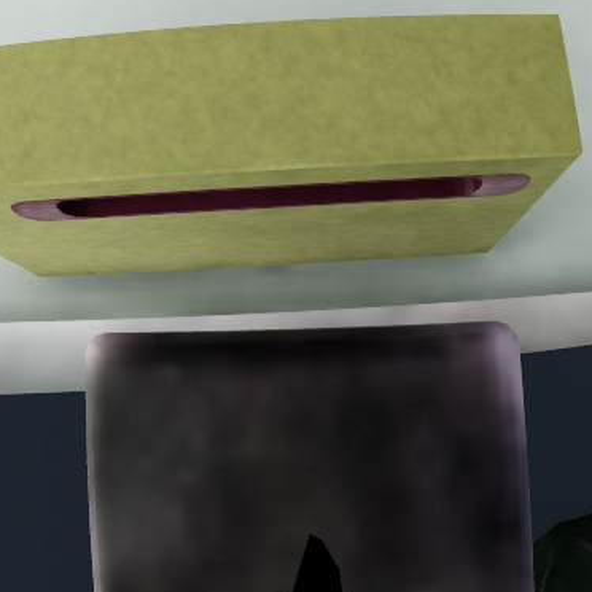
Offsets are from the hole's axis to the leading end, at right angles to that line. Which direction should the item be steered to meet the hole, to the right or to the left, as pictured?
It should be steered to the left.
